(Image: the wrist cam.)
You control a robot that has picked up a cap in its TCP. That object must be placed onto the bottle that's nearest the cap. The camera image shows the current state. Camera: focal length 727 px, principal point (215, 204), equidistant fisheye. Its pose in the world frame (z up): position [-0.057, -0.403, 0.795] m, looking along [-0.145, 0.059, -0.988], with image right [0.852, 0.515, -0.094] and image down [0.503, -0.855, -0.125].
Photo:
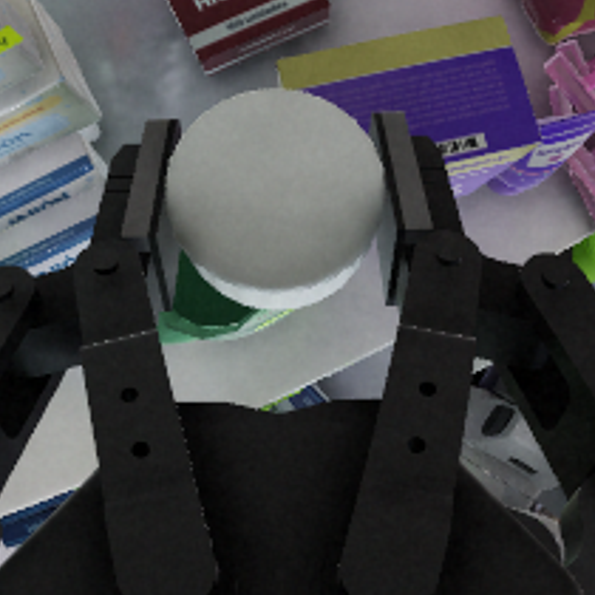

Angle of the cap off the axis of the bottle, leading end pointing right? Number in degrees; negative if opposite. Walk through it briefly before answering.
Leading end at (277, 221)
30 mm back along its center line: (276, 191)
If it were straight, that would be at (275, 205)
The difference has a component of 1.3 px right
At about 5.25 px/mm, that's 1.3 / 5.25 = 0.2 mm
Its tail end leans asin(0.2 / 30) = 0° that way
Final answer: 0

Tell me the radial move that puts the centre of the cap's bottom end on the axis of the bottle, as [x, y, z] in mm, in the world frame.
[-11.8, -19.1, 0.0]

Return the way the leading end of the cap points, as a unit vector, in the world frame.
[0.04, -0.08, -1.00]

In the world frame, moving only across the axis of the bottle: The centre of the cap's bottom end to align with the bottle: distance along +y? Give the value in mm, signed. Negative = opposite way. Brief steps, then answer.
Move right ≈ -19.9 mm, along [0.86, 0.52, 0.00]
Move down in the image ≈ 10.2 mm, along [0.52, -0.86, 0.00]
y: -19.9 × 0.52 + 10.2 × -0.86 = -19.1 mm
Final answer: -19.1

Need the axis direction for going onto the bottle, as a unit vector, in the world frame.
[0.00, 0.00, -1.00]

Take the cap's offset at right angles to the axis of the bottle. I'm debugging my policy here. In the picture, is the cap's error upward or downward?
Upward

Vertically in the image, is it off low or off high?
High

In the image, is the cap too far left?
No

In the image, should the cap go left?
Yes

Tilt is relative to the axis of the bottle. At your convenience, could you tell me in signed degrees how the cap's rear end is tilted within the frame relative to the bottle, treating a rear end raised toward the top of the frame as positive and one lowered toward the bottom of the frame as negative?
+5°

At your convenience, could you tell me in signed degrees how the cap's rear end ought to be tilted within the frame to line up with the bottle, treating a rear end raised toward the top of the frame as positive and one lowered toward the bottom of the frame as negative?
-5°

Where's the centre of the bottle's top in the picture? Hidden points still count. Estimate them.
(204, 270)

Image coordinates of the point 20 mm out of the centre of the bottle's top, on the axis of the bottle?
(195, 267)

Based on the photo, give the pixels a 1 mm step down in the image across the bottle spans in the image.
3.7

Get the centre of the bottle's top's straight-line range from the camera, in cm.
19.6 cm

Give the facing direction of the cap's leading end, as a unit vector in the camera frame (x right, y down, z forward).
[0.09, 0.21, 0.97]

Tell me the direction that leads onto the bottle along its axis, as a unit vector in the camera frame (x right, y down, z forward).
[0.09, 0.13, 0.99]

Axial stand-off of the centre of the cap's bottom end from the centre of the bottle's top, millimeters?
Unclear when looking along the axis: about 13 to 34 mm. A side view would help.

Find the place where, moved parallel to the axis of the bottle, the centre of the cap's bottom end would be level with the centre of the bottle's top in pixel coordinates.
(278, 231)
